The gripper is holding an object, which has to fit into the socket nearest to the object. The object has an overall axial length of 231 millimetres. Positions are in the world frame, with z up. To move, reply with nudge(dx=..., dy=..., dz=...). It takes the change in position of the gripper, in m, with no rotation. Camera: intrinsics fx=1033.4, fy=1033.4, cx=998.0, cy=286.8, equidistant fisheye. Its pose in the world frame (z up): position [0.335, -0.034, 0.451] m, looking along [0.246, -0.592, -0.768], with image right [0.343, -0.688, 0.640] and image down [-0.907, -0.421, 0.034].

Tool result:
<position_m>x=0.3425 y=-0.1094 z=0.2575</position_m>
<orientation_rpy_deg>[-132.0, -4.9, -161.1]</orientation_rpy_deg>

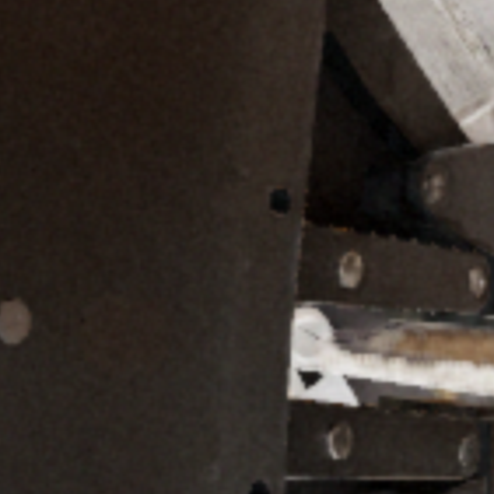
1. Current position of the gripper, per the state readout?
x=0.3425 y=-0.1094 z=0.2575
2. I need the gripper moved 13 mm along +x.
nudge(dx=0.0130, dy=0.0000, dz=0.0000)
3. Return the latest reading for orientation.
[-132.0, -4.9, -161.1]
